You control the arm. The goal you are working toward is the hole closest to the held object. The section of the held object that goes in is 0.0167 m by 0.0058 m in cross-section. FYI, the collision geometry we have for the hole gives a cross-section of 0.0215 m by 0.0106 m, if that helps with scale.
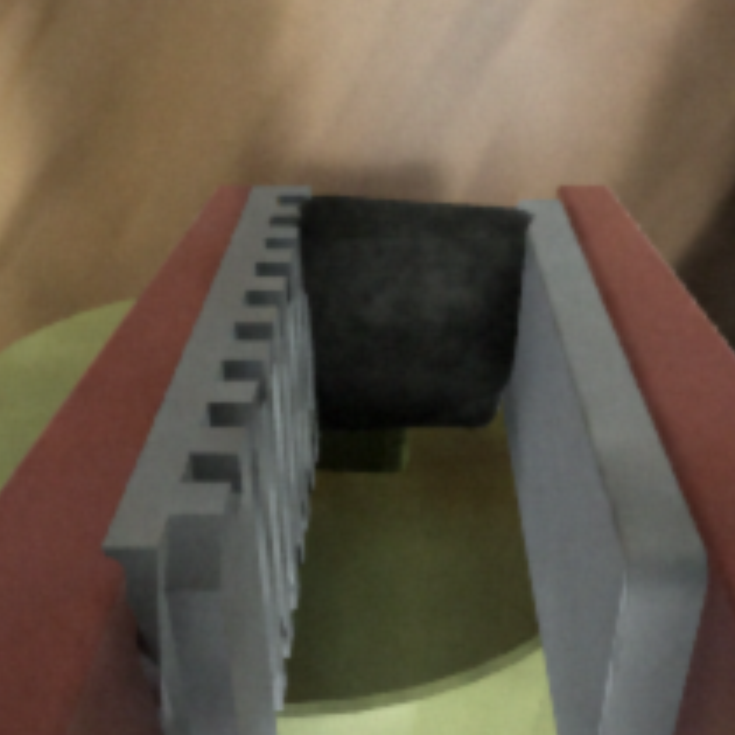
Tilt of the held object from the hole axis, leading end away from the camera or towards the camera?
Away

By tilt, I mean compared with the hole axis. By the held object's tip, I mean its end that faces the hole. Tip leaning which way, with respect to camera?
Away from the camera.

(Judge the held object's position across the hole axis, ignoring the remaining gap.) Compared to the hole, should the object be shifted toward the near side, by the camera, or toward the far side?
Toward the far side, 2.5 mm.

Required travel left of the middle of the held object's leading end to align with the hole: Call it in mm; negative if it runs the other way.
9.5

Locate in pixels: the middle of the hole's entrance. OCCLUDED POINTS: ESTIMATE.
(286, 432)

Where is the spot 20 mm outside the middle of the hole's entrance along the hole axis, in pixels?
(294, 214)

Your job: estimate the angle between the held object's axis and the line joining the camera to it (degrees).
40°

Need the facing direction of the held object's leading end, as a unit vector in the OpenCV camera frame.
[-0.08, 0.63, 0.78]

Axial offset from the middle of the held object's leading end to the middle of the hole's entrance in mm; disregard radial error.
4.0 mm

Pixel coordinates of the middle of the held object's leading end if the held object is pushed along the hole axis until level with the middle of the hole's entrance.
(395, 457)
